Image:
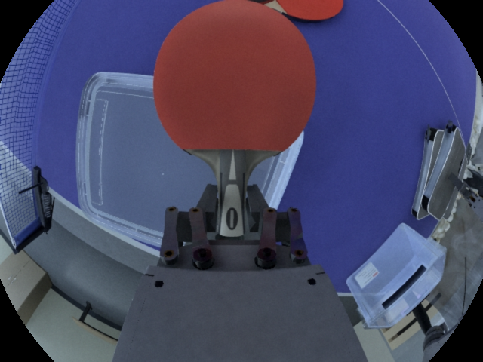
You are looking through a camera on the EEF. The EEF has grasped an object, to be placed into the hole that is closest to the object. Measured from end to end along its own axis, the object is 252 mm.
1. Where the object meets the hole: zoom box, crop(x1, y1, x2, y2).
crop(180, 140, 310, 270)
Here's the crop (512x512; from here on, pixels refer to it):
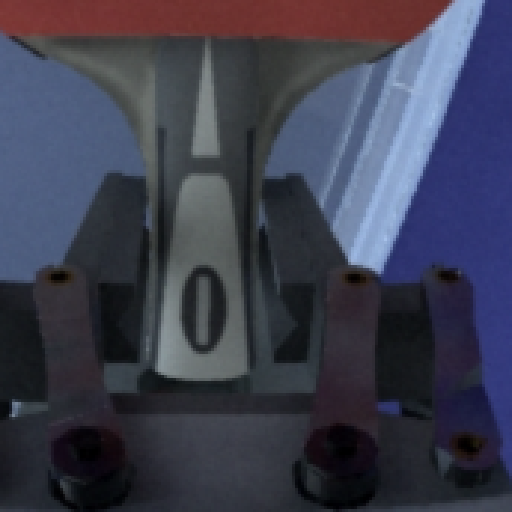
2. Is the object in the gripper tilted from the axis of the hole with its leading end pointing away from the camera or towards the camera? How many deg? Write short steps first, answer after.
If it were straight, the object would be seen about 54° from end-on
It's seen about 51° from end-on
Its tail end leans 54 - 51 = 3° towards the camera, so its leading end points away from the camera
=> Away, 3°
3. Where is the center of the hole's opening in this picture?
[194, 383]
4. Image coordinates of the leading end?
[202, 356]
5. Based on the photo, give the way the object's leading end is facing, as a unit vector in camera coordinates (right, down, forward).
[-0.04, 0.92, 0.40]
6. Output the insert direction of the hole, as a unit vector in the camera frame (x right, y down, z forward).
[-0.03, 0.94, 0.34]
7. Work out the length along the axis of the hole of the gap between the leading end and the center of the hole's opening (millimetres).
9.5 mm
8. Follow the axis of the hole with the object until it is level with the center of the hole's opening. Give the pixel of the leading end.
[202, 380]
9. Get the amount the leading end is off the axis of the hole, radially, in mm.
3.0 mm
